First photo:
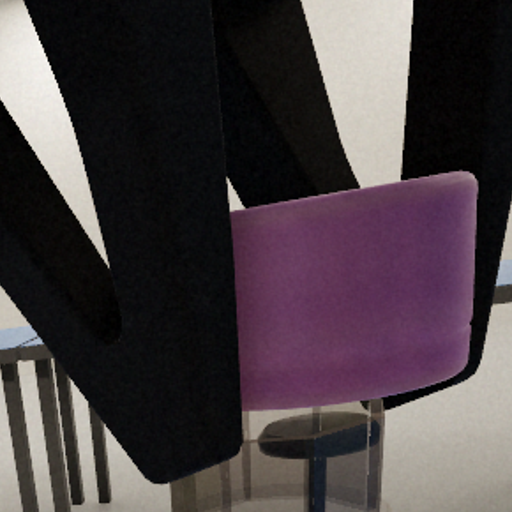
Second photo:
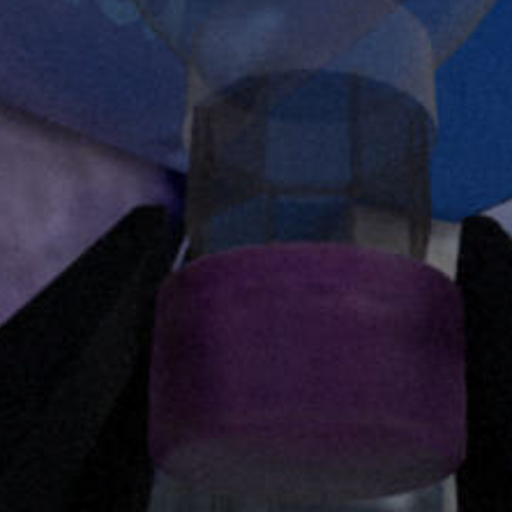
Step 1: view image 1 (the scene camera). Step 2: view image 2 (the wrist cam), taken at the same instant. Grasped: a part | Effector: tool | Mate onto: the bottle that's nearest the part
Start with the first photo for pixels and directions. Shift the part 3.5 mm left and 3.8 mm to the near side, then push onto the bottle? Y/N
No. That move goes the wrong way. Move the part 3.5 mm left and 3.8 mm to the far side. Then guide it straight on.
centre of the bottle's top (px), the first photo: (274, 416)
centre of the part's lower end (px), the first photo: (307, 379)
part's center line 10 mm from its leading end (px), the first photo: (308, 276)
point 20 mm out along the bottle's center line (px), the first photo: (272, 219)
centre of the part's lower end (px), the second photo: (309, 307)
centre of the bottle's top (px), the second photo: (308, 245)
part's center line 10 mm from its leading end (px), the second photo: (307, 401)
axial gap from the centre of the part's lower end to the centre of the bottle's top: 4.4 mm
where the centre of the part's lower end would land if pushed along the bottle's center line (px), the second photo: (309, 267)
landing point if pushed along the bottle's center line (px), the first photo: (307, 421)
